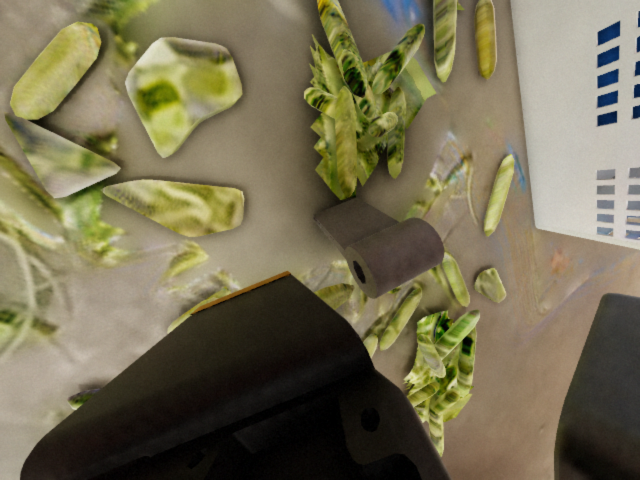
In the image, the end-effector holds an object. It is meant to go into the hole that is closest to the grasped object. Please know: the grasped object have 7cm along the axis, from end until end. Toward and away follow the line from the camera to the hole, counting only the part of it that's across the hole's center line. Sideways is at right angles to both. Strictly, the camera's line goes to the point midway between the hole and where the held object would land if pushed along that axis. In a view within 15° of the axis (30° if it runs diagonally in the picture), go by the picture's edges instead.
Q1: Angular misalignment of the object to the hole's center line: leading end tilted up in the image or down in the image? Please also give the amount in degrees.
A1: 1 degree down
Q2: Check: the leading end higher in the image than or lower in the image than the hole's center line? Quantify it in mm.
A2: 5.4 mm lower
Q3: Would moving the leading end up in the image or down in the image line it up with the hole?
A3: Up
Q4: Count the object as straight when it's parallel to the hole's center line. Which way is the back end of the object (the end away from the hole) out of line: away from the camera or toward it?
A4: Away from the camera
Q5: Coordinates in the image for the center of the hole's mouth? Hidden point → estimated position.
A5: (359, 272)
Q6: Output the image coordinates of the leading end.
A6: (353, 286)
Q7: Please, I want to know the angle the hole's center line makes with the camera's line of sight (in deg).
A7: 72
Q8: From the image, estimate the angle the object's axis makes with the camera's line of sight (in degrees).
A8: 80
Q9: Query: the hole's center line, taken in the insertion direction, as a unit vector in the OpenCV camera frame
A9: [0.90, -0.39, 0.20]
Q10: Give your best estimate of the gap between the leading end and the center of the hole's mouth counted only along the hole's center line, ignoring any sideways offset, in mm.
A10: 6.2
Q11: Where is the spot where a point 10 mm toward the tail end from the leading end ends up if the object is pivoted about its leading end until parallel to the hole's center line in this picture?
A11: (337, 295)
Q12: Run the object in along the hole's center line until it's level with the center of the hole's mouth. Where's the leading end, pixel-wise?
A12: (363, 281)
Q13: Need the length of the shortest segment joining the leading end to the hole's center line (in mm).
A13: 5.4
